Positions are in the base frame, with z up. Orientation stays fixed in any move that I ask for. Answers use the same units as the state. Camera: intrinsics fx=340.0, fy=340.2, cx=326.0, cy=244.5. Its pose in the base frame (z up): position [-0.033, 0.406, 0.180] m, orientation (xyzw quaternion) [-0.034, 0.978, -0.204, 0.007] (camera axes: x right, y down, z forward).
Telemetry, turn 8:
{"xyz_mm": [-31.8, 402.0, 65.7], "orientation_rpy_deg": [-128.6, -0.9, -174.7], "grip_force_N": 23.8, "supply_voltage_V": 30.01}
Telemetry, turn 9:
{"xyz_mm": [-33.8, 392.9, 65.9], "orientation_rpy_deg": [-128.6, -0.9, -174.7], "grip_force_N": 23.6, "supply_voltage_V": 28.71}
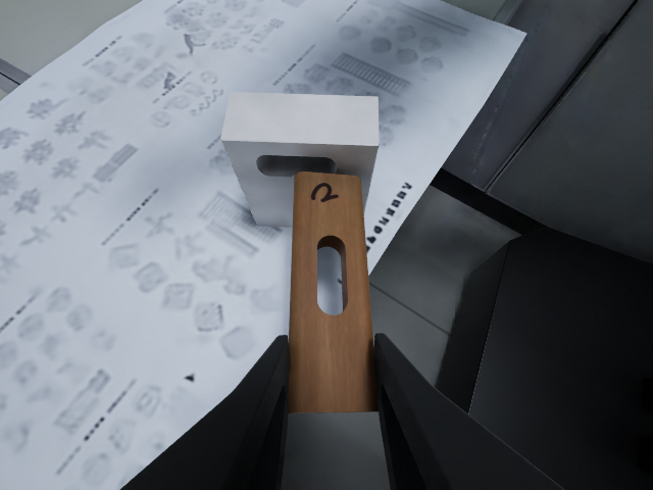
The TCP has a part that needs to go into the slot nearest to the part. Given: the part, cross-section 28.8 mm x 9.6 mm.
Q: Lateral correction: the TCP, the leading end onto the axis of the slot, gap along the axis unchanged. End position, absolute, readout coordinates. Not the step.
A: [-20.2, 393.2, 68.5]
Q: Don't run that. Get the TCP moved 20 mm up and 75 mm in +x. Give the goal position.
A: [41.2, 392.9, 85.9]
